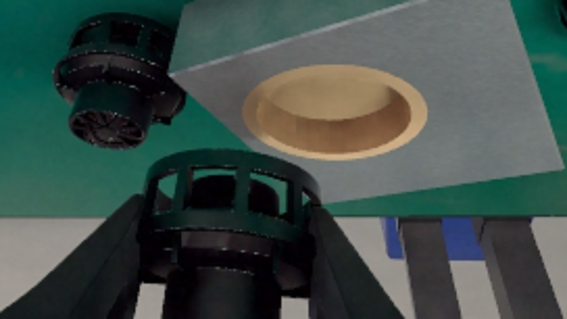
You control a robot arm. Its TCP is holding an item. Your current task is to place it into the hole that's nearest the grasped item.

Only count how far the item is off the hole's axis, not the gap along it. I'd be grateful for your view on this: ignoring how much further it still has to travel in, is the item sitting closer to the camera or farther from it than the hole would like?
closer
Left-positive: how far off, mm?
23.4 mm
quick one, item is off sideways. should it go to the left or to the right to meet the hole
to the right
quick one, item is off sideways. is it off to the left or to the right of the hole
to the left
